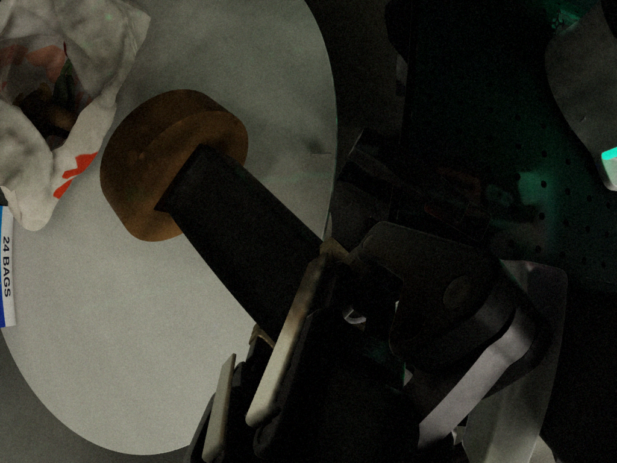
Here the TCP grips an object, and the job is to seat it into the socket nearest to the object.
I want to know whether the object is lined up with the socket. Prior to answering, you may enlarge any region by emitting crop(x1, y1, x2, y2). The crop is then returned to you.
crop(80, 60, 340, 320)
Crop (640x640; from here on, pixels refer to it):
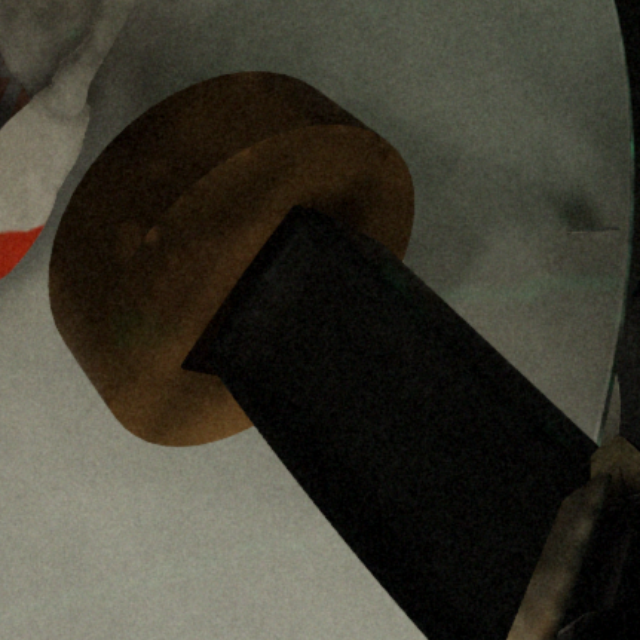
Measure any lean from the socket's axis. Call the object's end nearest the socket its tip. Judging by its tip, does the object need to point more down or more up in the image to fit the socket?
down
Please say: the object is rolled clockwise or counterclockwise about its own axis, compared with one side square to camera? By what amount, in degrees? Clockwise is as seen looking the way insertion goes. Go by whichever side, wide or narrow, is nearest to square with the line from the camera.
counterclockwise, 20°
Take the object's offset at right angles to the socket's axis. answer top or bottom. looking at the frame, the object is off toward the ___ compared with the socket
top
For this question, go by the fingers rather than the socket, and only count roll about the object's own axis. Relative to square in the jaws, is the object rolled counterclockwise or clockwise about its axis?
clockwise
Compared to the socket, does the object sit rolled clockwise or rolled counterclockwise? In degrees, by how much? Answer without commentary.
counterclockwise, 4°
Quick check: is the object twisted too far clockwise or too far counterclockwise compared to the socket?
counterclockwise
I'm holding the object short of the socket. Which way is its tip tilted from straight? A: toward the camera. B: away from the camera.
B
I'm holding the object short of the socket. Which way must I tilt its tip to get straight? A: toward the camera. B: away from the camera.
A
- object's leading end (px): (289, 292)
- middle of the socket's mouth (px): (272, 301)
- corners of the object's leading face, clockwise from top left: (300, 205), (372, 240), (282, 366), (203, 350)
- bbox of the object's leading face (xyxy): [203, 205, 372, 366]
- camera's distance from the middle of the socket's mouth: 20.0 cm
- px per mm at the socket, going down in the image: 3.8
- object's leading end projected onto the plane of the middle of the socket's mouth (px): (285, 288)
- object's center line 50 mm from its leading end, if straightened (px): (413, 413)
